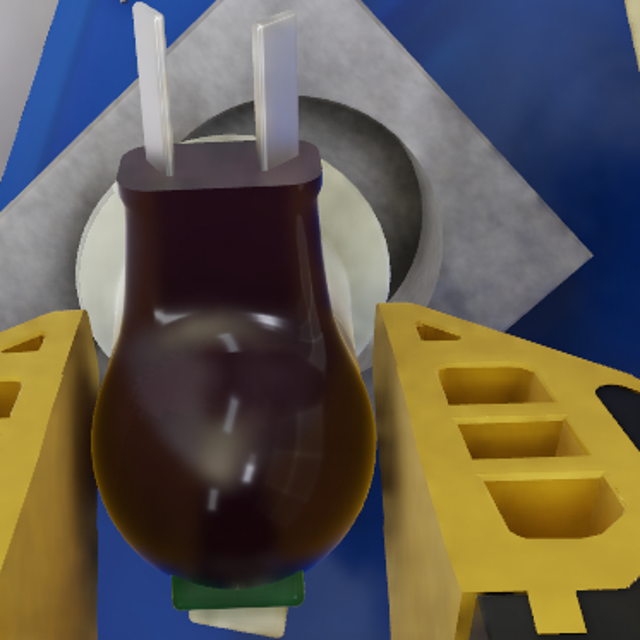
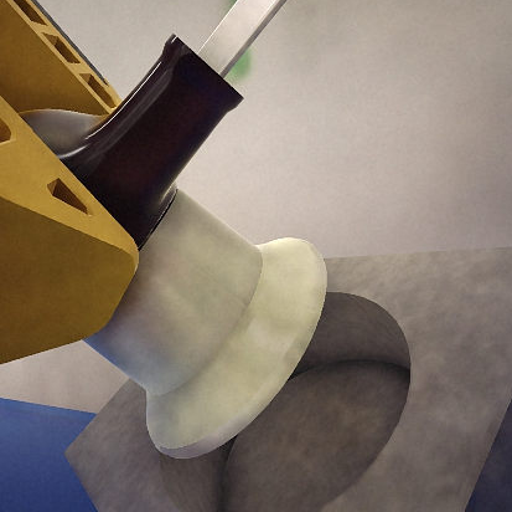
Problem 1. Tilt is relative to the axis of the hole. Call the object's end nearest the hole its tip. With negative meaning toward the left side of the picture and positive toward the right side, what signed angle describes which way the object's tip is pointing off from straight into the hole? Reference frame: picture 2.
+12°

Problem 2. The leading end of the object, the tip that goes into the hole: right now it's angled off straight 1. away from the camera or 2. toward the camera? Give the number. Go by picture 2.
2

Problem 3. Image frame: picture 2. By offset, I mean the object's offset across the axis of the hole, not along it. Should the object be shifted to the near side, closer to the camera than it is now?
Yes

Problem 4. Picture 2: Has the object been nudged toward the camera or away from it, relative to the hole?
Away from it
